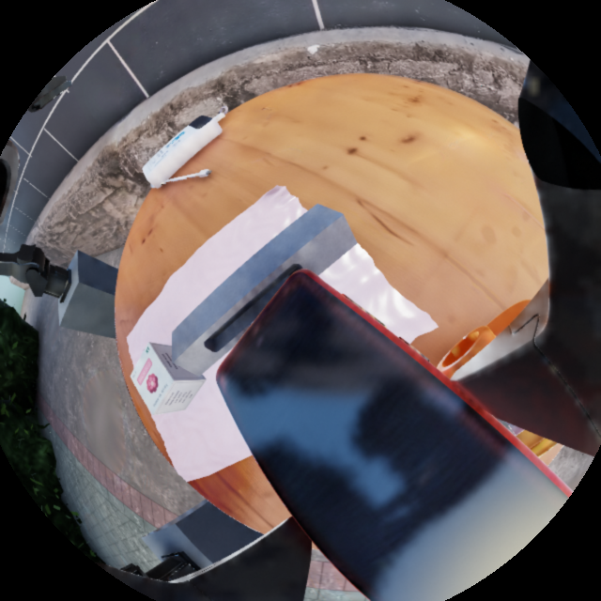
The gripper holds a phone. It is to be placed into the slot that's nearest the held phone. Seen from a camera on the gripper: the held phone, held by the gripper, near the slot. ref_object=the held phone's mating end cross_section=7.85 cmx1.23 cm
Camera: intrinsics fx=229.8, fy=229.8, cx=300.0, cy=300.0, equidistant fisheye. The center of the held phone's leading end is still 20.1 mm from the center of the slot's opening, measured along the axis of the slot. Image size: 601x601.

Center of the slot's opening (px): x=252, y=310
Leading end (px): x=257, y=325
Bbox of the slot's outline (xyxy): [206, 263, 305, 352]
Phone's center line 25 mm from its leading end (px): x=280, y=356
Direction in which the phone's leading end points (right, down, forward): [-0.54, -0.51, 0.67]
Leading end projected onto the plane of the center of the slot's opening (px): x=248, y=304
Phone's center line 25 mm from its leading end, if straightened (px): x=273, y=358
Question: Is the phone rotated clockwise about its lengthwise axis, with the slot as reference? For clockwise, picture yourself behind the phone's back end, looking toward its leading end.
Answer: No
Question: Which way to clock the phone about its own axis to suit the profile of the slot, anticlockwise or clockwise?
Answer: Clockwise
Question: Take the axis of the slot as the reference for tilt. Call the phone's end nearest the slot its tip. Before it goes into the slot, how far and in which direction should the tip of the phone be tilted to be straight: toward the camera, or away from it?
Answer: 3° away from the camera
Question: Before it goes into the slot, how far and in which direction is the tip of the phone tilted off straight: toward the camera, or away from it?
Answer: 3° toward the camera
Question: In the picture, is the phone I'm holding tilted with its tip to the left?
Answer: Yes
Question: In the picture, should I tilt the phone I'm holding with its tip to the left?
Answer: No
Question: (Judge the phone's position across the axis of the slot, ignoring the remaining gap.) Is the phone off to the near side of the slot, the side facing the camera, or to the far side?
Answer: near
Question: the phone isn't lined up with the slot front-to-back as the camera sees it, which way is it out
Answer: forward, toward the camera
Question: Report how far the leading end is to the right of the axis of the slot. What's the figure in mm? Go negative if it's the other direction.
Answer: -1
